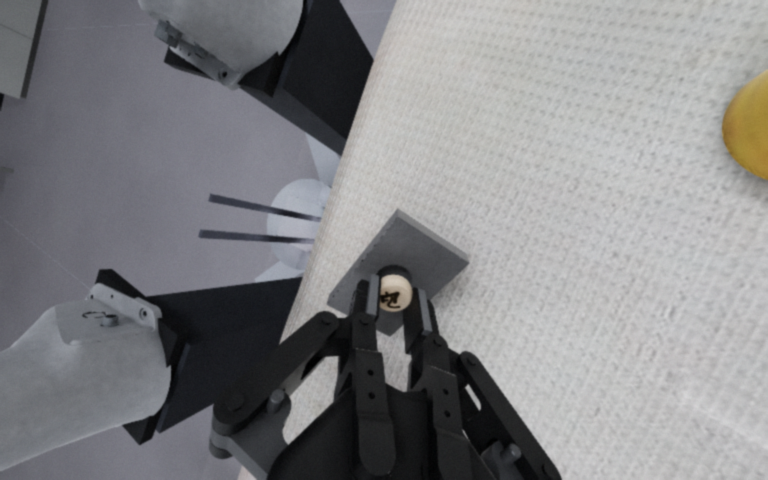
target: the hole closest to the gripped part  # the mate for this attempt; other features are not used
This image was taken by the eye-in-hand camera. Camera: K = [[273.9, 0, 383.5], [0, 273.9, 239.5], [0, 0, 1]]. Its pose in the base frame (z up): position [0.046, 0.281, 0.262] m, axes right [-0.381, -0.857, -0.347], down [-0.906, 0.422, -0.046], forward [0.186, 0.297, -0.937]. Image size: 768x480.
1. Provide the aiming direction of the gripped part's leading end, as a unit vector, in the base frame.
[0.61, 0.03, -0.79]
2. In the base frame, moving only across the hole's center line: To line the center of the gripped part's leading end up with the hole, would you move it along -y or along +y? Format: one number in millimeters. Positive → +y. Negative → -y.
1
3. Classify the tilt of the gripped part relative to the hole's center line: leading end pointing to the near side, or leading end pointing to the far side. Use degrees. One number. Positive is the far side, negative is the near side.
1
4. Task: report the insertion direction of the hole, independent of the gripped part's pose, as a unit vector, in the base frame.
[0.61, 0.00, -0.79]
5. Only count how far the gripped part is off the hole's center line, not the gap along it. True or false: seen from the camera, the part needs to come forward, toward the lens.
False
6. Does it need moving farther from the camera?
Yes.
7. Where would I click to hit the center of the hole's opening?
(393,279)
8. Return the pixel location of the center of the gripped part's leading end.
(393,287)
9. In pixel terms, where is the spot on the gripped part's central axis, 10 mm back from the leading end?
(393,297)
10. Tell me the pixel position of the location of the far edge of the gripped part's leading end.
(392,300)
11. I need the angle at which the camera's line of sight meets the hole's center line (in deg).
39 degrees
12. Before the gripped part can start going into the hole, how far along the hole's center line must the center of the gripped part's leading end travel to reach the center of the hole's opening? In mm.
12 mm
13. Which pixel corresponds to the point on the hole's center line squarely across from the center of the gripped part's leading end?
(393,290)
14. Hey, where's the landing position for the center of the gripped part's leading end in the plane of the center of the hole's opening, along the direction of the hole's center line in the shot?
(393,276)
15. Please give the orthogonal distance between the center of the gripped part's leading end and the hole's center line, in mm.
3 mm
